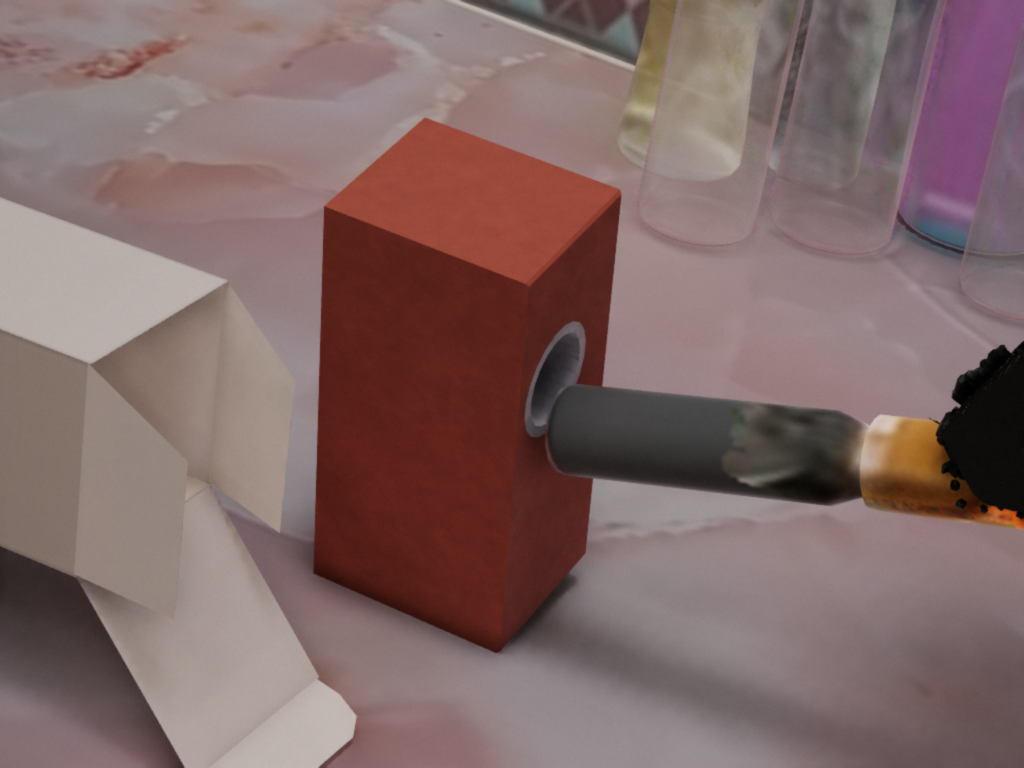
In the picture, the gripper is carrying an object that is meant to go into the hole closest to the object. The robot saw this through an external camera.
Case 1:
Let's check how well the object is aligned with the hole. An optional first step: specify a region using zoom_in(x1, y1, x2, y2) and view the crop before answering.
zoom_in(410, 180, 890, 660)
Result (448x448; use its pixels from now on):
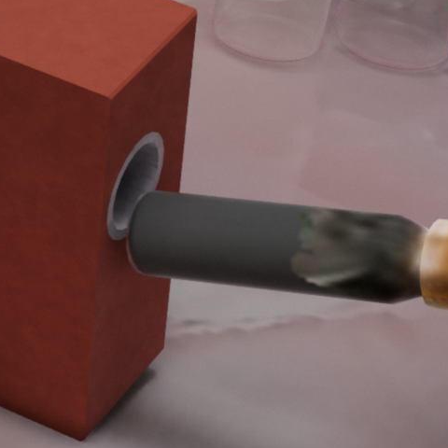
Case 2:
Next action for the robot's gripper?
Swing the object's tail end 14° toward the bottom of the picture and 8° away from the viewer, pivoting on its leading end. Move the object 7 mm toward the top of the picture and 4 mm toward the viewer. Then push it straight in.
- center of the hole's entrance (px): (135, 186)
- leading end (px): (144, 232)
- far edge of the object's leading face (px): (163, 237)
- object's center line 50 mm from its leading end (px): (389, 259)
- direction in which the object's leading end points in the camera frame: [-0.88, -0.09, 0.46]
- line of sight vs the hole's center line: 70°
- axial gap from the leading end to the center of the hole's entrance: 4 mm
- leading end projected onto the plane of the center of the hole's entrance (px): (127, 225)
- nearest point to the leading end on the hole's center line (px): (152, 193)
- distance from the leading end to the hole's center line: 8 mm
